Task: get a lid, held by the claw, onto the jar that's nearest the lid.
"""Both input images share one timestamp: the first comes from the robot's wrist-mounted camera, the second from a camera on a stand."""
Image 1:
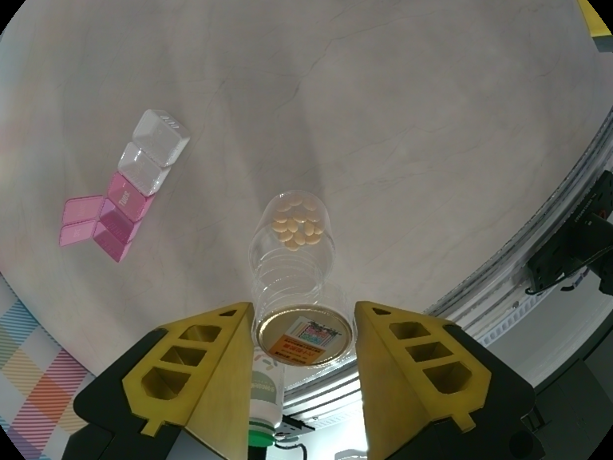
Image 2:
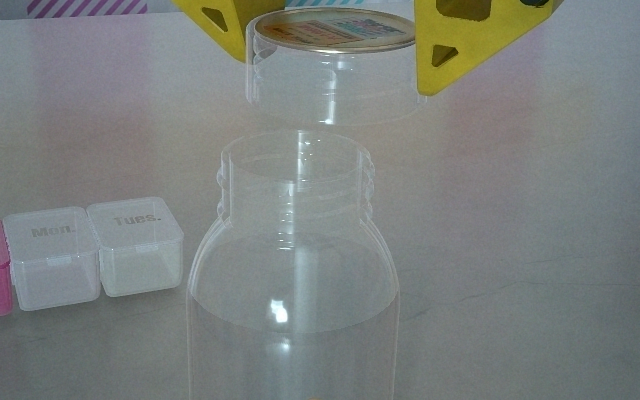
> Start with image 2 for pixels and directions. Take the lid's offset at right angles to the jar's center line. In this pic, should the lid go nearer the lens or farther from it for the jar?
Farther

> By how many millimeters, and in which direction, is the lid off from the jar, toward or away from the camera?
1.4 mm toward the camera

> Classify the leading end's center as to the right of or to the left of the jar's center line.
right

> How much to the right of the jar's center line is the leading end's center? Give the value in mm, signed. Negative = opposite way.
+8.3

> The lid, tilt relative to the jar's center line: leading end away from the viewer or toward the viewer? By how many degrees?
0°
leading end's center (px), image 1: [304, 313]
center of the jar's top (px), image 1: [287, 295]
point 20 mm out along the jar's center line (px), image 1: [283, 326]
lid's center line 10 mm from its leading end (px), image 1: [304, 330]
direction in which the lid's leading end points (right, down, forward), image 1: [0.01, -0.41, 0.91]
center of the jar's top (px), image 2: [296, 153]
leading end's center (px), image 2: [336, 95]
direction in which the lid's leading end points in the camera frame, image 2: [-0.03, 0.91, 0.41]
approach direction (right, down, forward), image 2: [-0.03, 0.91, 0.40]
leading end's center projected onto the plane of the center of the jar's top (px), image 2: [333, 157]
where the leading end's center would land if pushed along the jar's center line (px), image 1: [305, 291]

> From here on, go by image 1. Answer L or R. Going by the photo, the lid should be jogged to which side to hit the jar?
L

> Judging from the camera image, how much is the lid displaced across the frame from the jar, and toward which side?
8.0 mm toward the right
